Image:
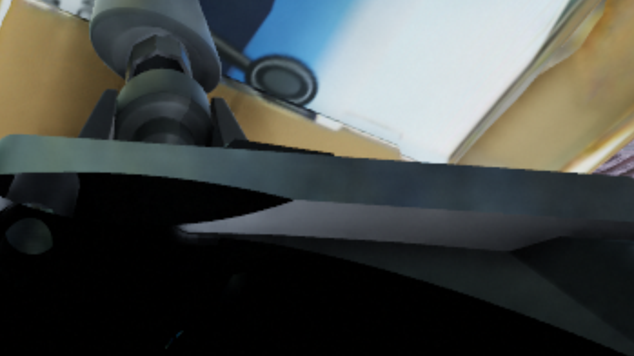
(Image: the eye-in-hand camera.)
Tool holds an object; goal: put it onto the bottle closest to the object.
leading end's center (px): (162, 112)
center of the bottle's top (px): (159, 81)
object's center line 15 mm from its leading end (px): (162, 139)
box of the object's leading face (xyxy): [115, 68, 209, 152]
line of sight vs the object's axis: 27°
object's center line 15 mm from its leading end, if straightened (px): (164, 139)
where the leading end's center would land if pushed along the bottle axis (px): (159, 77)
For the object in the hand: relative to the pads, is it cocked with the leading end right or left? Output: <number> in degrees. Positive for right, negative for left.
0
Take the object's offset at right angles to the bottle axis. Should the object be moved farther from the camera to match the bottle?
Yes
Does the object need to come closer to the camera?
No.
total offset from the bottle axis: 1.5 mm
